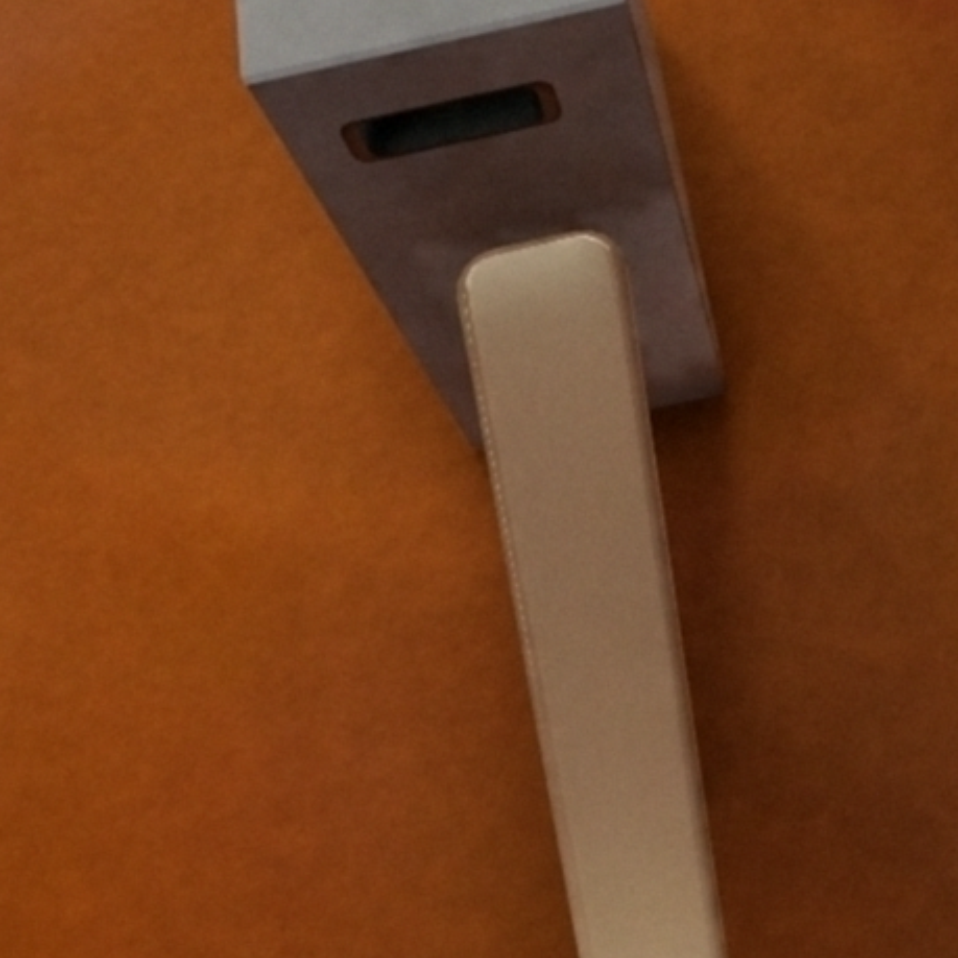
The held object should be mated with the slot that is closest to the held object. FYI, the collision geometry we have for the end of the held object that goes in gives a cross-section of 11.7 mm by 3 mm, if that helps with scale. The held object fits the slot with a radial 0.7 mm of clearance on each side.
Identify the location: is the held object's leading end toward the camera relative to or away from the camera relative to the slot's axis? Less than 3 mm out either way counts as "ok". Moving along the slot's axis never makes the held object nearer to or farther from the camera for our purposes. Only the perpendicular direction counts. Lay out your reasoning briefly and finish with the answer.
Leading end at (537, 248), slot at (452, 122)
Gap along the axis ≈ 11.4 mm
Pushed straight in, it lands at (516, 116)
Its miss has a component of 1.9 px away from the camera
Scale that way ≈ 8.19 px/mm
Offset = 1.9 / 8.19 = 0.2 mm
=> ok
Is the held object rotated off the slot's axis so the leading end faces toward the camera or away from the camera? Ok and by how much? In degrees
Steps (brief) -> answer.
If it were straight, the held object would be seen about 58° from end-on
It's seen about 56° from end-on
Its tail end leans 58 - 56 = 2° toward the camera, so its leading end points away from the camera
=> away, 2°
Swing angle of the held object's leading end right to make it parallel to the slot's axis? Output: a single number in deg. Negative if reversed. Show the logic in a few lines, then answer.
Leading end at (537, 248)
30 mm back along its center line: (603, 649)
If it were straight, that would be at (600, 658)
The difference has a component of 3.3 px right
At about 16.39 px/mm, that's 3.3 / 16.39 = 0.2 mm
Its tail end leans asin(0.2 / 30) = 0° that way
=> 0
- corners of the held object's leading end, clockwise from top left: (456, 252), (609, 219), (615, 243), (466, 275)
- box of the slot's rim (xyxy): [354, 85, 547, 158]
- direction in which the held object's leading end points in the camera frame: [-0.19, -0.84, 0.50]
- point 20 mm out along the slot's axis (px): (484, 363)
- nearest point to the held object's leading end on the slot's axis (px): (470, 255)
